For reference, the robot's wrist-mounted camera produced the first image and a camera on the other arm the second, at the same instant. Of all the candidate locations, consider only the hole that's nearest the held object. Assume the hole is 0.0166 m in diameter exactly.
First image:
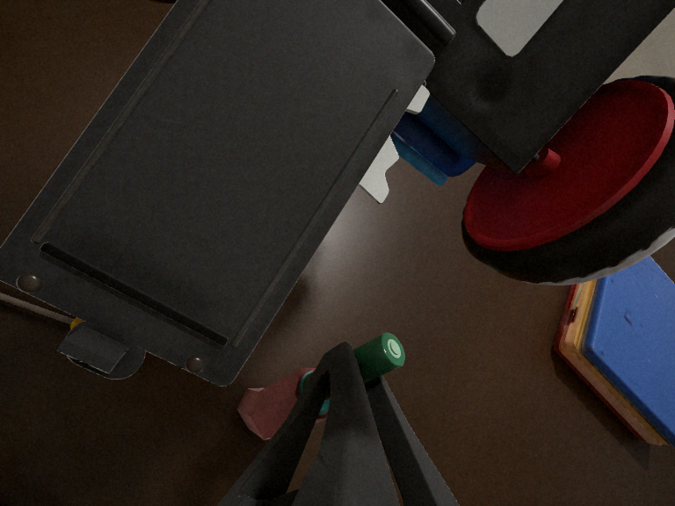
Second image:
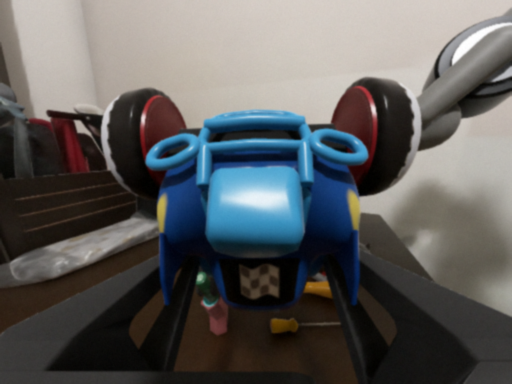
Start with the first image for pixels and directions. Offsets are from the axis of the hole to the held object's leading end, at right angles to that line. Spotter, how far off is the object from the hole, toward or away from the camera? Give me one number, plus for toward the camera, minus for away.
+3 mm

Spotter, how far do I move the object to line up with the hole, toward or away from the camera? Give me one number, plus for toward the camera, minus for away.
-3 mm

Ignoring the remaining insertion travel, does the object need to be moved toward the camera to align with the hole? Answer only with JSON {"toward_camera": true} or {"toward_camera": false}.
{"toward_camera": false}

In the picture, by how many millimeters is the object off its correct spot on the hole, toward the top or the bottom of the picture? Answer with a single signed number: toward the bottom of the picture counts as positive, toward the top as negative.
-2 mm
